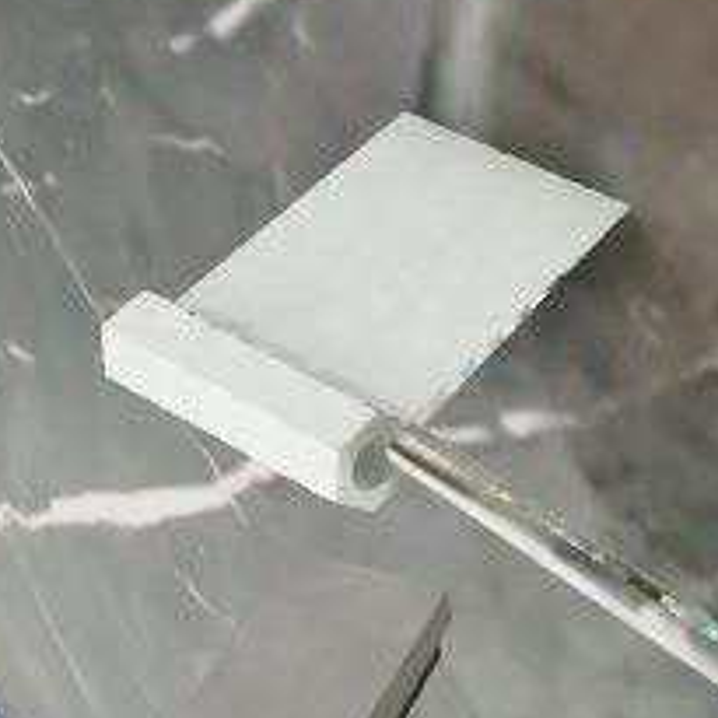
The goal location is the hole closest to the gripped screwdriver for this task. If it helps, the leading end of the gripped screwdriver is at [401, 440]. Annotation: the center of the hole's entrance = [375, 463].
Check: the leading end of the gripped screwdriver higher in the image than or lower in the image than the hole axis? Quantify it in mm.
4 mm higher

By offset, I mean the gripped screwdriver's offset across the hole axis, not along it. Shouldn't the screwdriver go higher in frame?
No

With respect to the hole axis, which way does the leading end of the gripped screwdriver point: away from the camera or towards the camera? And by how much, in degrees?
3° towards

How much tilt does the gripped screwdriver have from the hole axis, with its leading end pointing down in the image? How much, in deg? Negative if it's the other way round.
-6

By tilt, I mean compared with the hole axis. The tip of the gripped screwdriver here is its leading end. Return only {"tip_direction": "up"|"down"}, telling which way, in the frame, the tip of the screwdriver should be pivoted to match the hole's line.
{"tip_direction": "down"}

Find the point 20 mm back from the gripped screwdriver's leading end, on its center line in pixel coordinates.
[526, 527]

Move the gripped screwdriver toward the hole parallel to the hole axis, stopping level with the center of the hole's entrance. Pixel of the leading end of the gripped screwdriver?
[389, 433]
